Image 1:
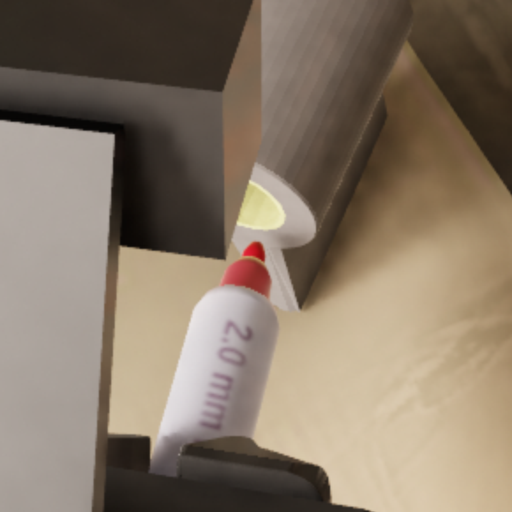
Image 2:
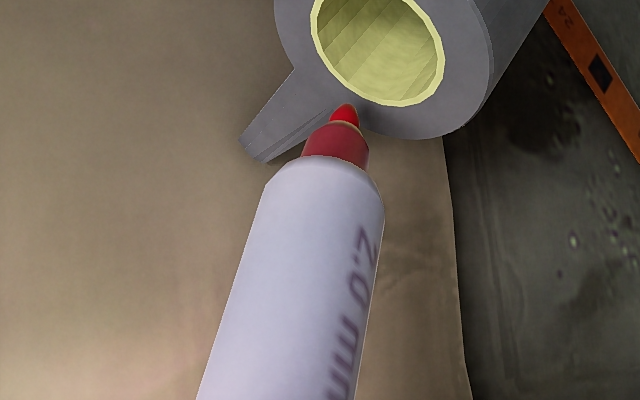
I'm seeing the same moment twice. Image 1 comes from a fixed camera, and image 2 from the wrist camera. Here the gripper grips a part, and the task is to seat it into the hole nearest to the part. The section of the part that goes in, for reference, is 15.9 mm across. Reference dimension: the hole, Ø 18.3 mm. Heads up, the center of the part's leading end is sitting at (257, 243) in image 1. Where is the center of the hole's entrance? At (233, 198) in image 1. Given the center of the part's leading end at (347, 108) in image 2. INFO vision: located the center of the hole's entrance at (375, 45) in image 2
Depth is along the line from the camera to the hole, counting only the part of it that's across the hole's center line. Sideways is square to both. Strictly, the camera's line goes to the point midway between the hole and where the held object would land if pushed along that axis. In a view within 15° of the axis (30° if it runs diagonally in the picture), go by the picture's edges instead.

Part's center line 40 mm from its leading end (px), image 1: (213, 408)
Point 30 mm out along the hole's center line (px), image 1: (168, 333)
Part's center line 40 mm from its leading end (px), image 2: (289, 347)
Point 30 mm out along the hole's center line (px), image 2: (253, 192)
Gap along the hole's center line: 3.3 mm
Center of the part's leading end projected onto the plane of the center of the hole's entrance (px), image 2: (358, 94)
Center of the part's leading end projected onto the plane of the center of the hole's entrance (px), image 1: (264, 229)

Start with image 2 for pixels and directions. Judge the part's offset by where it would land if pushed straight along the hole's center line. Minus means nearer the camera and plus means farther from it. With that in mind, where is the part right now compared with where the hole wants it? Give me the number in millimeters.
+9.8 mm

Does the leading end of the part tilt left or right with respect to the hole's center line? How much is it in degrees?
Left, 16 deg

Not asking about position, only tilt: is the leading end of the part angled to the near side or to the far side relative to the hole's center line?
Far side

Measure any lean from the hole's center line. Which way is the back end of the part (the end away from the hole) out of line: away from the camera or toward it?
Toward it
